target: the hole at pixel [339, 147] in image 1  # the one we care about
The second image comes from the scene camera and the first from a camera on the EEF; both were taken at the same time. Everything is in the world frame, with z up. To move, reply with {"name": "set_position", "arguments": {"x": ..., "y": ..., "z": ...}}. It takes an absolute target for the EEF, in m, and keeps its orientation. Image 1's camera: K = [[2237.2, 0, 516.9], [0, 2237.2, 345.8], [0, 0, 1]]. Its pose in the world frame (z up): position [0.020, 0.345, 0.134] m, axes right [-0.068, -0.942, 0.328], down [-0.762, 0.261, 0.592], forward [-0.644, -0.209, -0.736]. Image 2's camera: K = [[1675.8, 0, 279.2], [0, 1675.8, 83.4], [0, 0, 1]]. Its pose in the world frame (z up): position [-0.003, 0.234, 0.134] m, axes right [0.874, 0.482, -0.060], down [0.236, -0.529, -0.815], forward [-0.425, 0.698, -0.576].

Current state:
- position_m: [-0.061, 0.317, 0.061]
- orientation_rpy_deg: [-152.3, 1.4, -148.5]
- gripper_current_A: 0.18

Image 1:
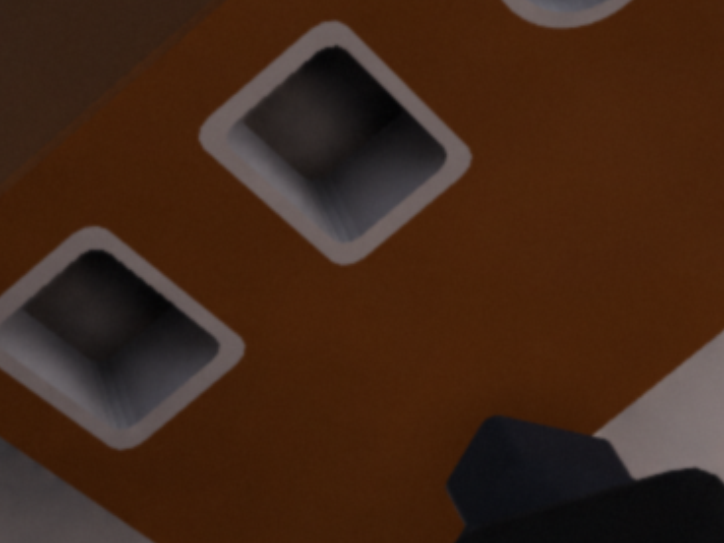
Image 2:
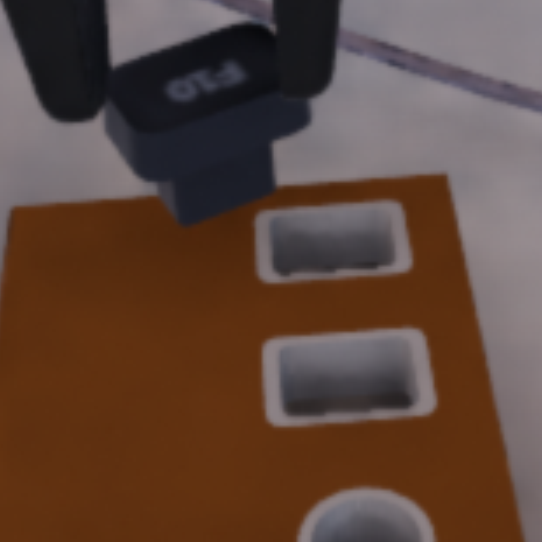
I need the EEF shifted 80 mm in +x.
{"name": "set_position", "arguments": {"x": 0.019, "y": 0.317, "z": 0.061}}
